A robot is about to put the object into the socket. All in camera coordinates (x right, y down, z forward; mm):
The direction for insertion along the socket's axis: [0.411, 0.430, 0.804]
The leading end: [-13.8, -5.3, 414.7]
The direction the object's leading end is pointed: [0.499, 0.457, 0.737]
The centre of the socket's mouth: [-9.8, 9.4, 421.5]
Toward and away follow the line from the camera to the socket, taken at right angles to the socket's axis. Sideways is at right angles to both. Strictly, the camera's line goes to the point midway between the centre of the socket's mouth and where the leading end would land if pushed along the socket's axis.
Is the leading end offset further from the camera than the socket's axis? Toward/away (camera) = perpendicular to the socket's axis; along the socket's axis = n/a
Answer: yes
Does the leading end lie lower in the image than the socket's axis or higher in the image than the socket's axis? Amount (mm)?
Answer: higher, 8 mm
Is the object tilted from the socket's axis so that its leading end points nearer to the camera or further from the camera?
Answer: nearer
